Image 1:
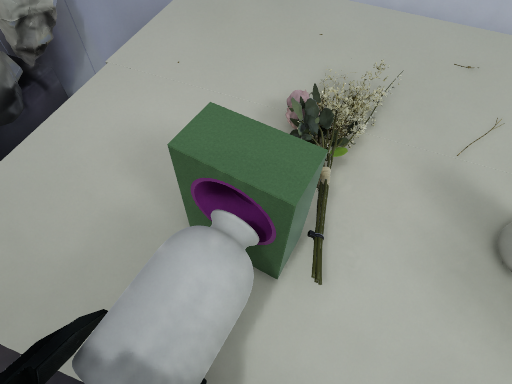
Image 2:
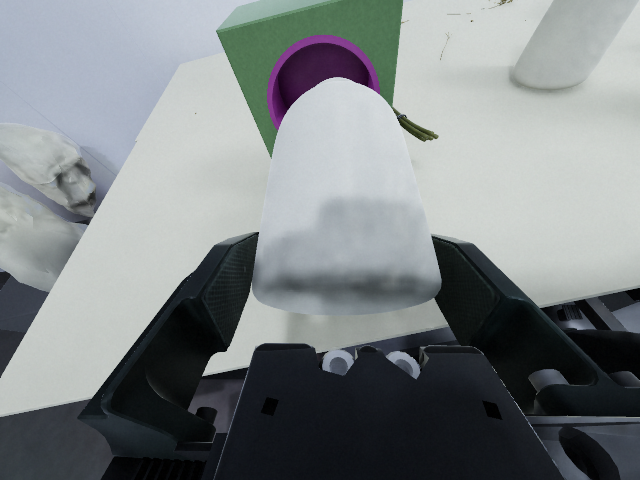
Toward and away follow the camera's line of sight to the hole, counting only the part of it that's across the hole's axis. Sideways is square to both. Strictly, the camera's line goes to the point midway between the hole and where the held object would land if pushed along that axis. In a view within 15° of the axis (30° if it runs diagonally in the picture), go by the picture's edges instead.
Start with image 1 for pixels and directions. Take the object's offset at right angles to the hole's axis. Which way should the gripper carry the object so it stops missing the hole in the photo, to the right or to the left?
It should carry it to the left.
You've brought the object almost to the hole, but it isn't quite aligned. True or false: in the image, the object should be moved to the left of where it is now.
True
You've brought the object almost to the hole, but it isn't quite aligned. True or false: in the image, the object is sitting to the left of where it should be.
False
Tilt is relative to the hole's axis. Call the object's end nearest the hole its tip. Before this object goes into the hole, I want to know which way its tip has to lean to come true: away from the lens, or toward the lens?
Away from the lens
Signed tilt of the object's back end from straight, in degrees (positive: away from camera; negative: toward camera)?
+5°
